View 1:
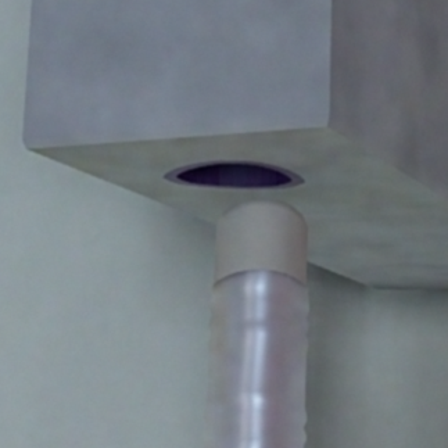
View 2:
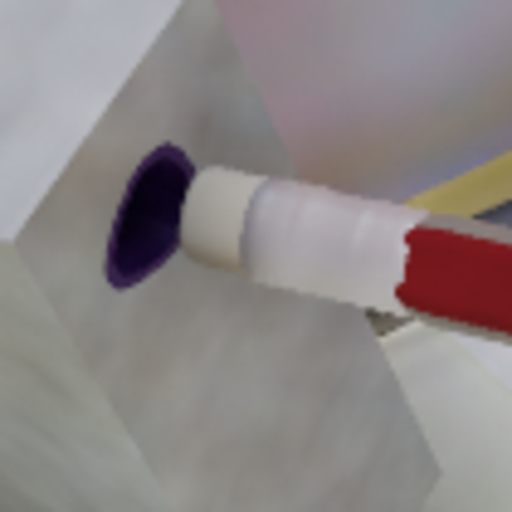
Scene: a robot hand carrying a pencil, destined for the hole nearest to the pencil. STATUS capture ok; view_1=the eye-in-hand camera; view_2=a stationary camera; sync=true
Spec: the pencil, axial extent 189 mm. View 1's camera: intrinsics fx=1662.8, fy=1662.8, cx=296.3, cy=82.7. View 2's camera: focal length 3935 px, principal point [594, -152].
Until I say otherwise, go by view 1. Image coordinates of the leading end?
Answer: [263, 212]
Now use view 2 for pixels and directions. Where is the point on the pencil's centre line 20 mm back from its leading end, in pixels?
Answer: [440, 268]
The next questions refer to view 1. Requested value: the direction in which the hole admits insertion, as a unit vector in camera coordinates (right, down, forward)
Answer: [0.02, -0.97, 0.26]
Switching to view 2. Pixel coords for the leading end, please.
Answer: [203, 213]
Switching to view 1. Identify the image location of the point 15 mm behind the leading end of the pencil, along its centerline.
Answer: [256, 411]
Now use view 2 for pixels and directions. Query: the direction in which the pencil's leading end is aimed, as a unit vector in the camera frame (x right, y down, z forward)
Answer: [-0.83, -0.13, 0.54]
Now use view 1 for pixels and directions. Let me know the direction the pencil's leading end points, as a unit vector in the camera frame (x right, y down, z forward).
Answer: [0.02, -0.89, 0.45]
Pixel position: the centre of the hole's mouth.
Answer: [234, 176]
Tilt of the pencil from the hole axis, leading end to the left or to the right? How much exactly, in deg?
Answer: 0°
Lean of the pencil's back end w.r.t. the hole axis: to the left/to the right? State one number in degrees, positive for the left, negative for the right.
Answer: 0
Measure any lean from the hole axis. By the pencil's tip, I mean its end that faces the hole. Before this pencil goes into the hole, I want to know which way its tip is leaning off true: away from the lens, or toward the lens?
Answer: Away from the lens
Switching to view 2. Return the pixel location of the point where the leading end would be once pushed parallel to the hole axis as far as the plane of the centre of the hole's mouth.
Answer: [172, 200]
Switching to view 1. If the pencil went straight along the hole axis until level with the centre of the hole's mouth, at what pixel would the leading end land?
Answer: [264, 176]
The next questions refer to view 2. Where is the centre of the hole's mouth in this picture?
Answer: [153, 216]
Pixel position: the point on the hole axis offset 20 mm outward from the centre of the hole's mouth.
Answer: [394, 323]
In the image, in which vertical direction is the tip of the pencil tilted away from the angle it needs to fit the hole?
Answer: Down
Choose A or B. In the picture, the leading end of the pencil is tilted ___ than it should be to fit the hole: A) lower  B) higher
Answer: A
